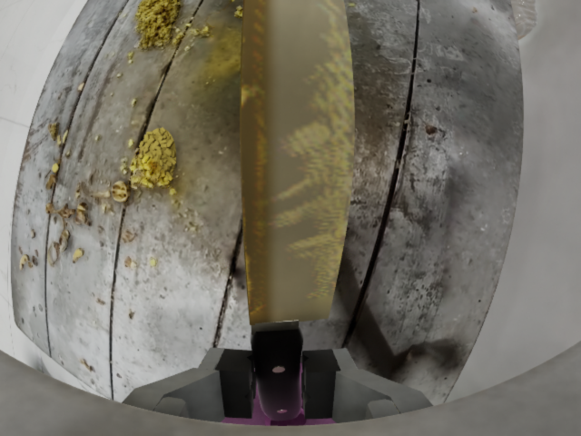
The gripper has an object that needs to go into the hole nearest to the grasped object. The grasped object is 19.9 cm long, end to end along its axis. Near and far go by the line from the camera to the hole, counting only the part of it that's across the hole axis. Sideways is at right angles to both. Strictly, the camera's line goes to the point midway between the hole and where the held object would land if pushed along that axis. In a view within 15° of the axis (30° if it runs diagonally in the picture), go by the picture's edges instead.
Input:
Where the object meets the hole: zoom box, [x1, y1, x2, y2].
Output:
[200, 316, 320, 436]
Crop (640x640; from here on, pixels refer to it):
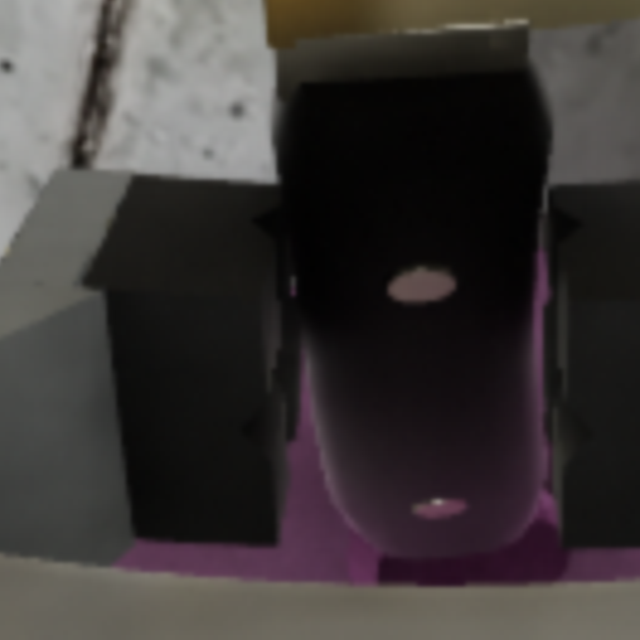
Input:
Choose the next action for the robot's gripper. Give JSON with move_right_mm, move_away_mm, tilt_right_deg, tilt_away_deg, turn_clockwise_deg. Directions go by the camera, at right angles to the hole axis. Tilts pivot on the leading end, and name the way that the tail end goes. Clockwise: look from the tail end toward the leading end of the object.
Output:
{"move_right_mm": -0.2, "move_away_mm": -2.4, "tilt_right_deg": -9, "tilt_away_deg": 0, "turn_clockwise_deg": 0}
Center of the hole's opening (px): [457, 548]
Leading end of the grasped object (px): [438, 515]
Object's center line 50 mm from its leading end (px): [428, 280]
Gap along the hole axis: 5.4 mm
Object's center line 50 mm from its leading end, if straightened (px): [325, 331]
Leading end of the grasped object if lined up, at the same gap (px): [449, 536]
